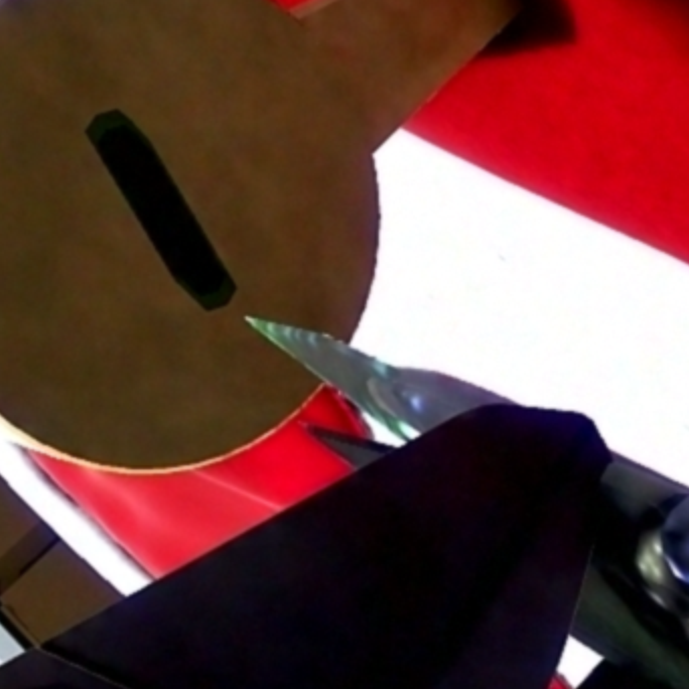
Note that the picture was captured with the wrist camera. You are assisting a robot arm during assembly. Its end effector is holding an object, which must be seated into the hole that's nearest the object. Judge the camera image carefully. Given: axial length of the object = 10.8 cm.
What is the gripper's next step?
Swing the object's rear end 10° toward the top of the picture and 2° further from the camera, pivoting on its leading end. Shift the object 16.6 mm toward the top of the picture and 9.4 mm nearer to the camera. Then guide it straight in.
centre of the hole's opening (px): (163, 212)
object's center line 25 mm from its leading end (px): (387, 434)
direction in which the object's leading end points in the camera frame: [-0.43, -0.15, 0.89]
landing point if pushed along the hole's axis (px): (235, 364)
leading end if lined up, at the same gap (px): (195, 209)
